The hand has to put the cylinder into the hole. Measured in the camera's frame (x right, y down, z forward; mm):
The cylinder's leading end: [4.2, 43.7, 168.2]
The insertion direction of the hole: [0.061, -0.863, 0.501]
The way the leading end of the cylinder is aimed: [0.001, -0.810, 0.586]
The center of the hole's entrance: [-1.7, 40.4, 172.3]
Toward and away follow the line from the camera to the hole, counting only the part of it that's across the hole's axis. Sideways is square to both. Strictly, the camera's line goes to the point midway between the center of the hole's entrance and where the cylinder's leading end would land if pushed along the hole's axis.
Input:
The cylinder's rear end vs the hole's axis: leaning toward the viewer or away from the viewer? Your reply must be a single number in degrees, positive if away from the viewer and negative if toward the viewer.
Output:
-6
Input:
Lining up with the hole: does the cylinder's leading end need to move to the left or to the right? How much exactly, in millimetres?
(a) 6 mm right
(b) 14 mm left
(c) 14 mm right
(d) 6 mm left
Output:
d
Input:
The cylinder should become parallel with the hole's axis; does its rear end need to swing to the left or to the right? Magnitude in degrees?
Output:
left, 3°
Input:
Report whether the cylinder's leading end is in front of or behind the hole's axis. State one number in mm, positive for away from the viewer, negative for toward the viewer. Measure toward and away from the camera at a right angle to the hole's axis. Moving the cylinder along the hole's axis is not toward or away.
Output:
-2
